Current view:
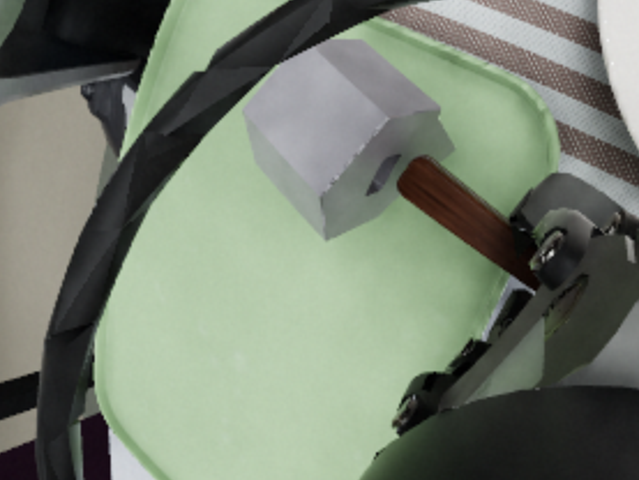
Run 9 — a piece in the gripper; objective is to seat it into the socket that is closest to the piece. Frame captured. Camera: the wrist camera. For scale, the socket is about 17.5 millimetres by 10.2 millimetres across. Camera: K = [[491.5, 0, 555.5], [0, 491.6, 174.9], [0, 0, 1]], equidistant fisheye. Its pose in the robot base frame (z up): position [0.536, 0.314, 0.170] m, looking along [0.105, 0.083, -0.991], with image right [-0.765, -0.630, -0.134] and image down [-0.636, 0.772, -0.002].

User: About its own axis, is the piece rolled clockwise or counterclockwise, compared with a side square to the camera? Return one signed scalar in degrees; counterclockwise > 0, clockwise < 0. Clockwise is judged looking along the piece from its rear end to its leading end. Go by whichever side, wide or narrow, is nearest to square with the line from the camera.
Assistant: 21
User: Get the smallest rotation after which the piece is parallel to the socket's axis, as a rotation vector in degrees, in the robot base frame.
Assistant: [0, 13, -1]
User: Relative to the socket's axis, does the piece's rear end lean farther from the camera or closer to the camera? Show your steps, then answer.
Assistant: If it were straight, the piece would be seen about 70° from end-on
It's seen about 83° from end-on
Its rear end leans 83 - 70 = 13° farther from the camera, so its leading end points closer to the camera
Answer: farther
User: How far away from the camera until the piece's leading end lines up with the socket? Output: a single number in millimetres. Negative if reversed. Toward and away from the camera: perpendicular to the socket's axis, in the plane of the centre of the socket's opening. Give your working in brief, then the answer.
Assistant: Leading end at [406, 168], socket at [382, 175]
Gap along the axis ≈ 3.4 mm
Pushed straight in, it lands at [400, 162]
Its miss has a component of 4.3 px farther from the camera
Scale that way ≈ 1.04 px/mm
Offset = 4.3 / 1.04 = 4.1 mm
Answer: -4.1
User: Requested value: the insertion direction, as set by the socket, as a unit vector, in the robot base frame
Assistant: [1.00, 0.00, 0.00]
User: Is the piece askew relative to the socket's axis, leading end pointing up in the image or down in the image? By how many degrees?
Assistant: 5 degrees down
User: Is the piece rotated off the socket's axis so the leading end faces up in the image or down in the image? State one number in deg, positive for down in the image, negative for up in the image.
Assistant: 5
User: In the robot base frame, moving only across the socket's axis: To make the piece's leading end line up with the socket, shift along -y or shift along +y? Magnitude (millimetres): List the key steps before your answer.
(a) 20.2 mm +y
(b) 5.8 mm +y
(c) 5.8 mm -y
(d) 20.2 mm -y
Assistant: Move down in the image ≈ 7.4 mm, along [0.00, 0.96, 0.30]
Move farther from the camera ≈ -4.2 mm, along [0.00, 0.30, -0.96]
y: 7.4 × 0.96 + -4.2 × 0.3 = 5.8 mm
Answer: b
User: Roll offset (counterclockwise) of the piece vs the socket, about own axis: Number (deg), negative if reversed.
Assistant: -9
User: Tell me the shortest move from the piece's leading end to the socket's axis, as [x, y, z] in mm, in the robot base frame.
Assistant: [0.0, 5.8, 6.2]
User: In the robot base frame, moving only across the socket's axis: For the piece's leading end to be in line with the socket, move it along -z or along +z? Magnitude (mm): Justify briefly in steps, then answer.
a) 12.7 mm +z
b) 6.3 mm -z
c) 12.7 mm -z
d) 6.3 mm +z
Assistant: Move down in the image ≈ 7.4 mm, along [0.00, 0.96, 0.30]
Move farther from the camera ≈ -4.2 mm, along [0.00, 0.30, -0.96]
z: 7.4 × 0.3 + -4.2 × -0.96 = 6.3 mm
Answer: d
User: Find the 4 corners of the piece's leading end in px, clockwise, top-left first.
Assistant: [413, 155], [420, 151], [400, 180], [392, 186]
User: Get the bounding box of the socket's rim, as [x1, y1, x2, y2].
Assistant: [365, 154, 400, 195]
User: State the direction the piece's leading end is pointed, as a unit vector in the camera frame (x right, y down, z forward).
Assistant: [-0.79, -0.61, -0.12]
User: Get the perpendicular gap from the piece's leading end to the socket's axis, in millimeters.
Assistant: 8.5
